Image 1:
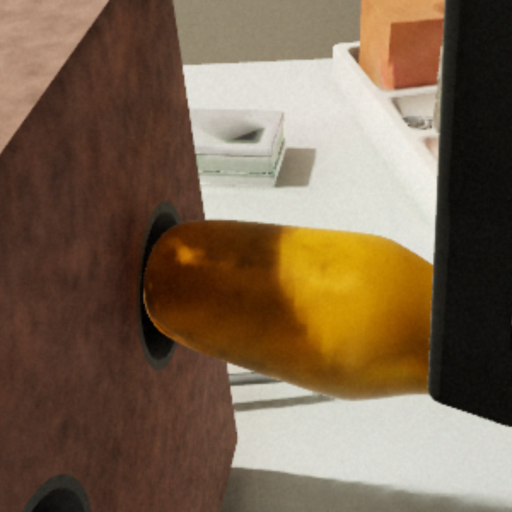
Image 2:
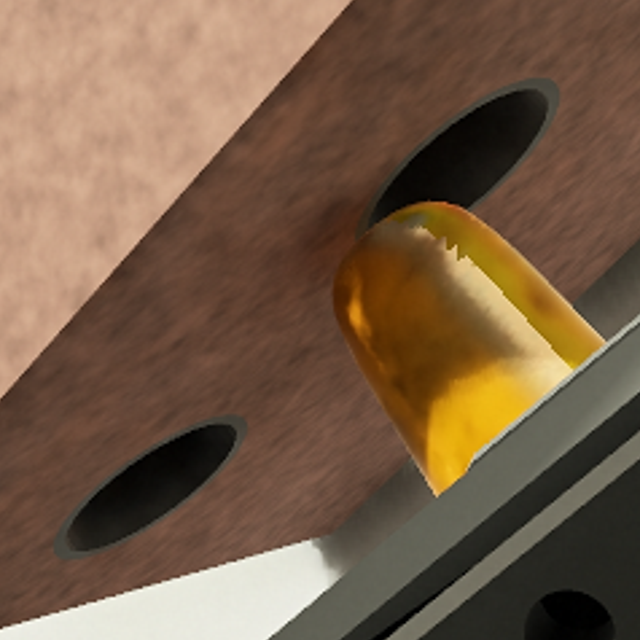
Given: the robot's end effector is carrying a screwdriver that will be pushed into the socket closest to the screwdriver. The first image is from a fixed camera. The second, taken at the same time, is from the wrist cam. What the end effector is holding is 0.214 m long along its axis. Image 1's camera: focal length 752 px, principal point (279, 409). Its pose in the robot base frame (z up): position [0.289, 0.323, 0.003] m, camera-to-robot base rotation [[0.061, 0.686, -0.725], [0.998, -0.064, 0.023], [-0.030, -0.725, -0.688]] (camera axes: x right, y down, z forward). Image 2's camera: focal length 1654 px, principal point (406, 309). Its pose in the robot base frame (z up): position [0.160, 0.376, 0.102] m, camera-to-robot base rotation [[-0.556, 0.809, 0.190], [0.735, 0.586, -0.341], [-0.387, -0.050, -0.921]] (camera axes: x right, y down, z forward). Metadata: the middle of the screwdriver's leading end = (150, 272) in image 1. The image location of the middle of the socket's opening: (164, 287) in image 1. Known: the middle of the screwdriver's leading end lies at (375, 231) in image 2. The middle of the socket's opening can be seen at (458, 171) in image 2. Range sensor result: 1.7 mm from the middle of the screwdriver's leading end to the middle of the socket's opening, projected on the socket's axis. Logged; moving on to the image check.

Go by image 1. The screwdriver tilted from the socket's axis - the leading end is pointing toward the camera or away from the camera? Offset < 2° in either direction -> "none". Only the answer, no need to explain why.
Toward
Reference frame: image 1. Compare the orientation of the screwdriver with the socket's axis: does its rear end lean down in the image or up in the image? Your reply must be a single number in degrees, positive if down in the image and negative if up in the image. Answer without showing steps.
8
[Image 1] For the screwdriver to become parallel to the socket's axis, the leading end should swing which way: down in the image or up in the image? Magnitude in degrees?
8° down
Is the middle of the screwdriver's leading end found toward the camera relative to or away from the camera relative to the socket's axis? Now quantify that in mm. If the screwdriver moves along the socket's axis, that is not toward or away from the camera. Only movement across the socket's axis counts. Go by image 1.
13.0 mm toward
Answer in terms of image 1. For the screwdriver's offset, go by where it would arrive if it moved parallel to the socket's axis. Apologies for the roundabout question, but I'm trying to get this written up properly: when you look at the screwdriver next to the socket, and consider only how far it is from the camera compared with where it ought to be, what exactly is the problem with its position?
It's too close to the camera
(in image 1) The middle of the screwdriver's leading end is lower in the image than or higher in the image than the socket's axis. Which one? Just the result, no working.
Higher
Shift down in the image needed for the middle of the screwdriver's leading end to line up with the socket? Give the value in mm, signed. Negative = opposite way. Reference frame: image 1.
2.2
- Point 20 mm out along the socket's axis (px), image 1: (278, 295)
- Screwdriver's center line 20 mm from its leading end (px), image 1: (275, 300)
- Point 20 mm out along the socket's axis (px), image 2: (569, 304)
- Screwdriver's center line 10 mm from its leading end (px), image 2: (432, 302)
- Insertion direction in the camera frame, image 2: [-0.59, -0.75, 0.29]
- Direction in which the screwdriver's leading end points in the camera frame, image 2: [-0.62, -0.77, 0.14]
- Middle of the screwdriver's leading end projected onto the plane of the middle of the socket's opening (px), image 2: (365, 219)
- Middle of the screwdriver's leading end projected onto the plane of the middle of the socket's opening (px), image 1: (140, 272)
